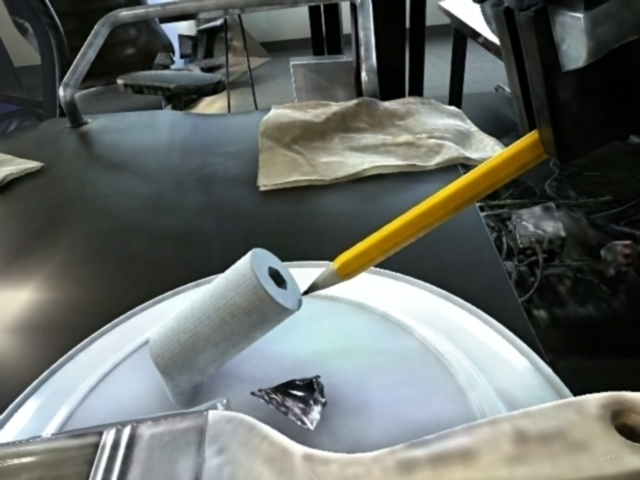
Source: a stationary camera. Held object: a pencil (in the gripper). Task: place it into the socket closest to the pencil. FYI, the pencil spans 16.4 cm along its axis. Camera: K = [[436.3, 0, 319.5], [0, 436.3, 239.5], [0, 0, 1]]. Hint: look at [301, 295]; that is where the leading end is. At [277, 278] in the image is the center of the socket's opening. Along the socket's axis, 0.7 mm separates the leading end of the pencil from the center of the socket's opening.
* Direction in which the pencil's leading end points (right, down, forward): [-0.81, 0.54, 0.23]
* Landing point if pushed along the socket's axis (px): [299, 296]
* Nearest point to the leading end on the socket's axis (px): [279, 276]
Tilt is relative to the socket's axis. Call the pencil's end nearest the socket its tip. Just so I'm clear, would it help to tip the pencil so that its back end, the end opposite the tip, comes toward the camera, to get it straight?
Yes
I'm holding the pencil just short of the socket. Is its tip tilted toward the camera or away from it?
Toward the camera.
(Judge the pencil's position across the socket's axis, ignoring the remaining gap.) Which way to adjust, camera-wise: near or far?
Near.
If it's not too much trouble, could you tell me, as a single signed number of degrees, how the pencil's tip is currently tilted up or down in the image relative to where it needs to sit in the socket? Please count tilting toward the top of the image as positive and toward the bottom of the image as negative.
+4°
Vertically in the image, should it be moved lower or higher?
Higher
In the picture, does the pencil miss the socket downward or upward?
It misses downward in the picture.
